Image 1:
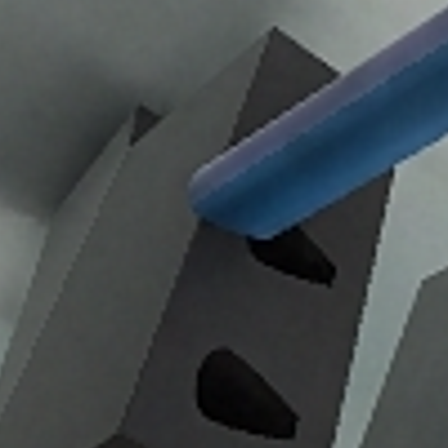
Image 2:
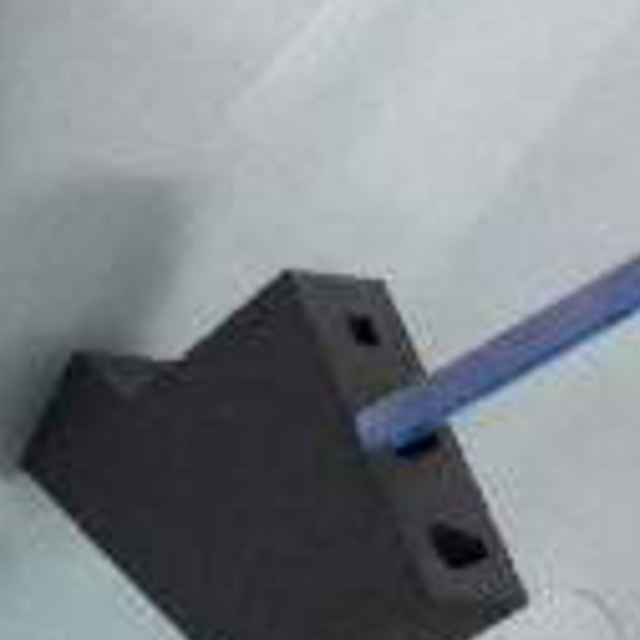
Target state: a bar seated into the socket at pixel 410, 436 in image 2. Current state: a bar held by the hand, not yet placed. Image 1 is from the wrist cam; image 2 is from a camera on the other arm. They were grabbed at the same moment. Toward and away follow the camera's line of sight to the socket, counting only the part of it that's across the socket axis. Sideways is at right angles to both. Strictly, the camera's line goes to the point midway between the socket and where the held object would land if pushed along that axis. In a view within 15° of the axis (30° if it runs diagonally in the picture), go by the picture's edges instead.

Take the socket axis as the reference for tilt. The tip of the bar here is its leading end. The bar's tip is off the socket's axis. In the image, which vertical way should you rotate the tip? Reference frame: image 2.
Down

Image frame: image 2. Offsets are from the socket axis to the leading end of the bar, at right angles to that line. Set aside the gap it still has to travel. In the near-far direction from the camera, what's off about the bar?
It's too near the camera.

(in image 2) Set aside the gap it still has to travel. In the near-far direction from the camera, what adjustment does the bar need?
Move it farther from the camera.
